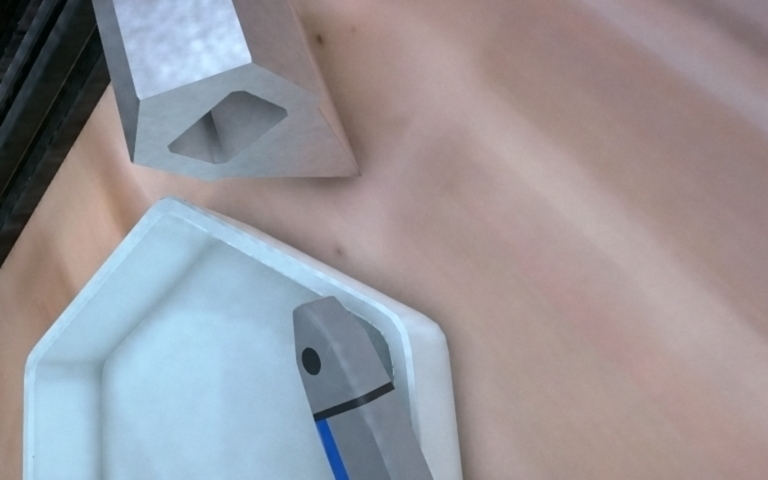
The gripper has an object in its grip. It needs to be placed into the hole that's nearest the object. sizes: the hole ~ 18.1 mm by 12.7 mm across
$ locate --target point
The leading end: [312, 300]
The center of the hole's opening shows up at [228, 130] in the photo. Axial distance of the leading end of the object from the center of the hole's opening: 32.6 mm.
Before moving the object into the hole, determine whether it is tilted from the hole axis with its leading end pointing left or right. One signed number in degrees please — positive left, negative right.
4

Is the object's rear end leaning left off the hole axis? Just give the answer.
no

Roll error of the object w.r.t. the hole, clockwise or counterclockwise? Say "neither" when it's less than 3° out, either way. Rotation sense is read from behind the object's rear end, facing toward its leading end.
counterclockwise

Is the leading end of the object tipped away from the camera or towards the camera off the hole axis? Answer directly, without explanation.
towards

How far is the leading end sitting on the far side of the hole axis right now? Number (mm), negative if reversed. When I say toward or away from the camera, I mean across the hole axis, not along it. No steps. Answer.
-2.0

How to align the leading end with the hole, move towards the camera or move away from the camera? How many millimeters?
2.0 mm away

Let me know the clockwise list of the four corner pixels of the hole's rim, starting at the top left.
[162, 150], [236, 87], [292, 111], [222, 166]

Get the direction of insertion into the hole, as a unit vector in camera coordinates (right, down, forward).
[-0.34, -0.89, 0.30]

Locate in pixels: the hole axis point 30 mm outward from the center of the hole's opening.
[280, 297]

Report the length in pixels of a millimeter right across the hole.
6.2

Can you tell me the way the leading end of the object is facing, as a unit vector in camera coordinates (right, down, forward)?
[-0.39, -0.90, 0.19]

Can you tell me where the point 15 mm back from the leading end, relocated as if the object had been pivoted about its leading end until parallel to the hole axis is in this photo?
[345, 401]

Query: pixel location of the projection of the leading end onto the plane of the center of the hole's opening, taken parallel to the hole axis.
[252, 117]

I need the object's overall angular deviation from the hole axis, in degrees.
7
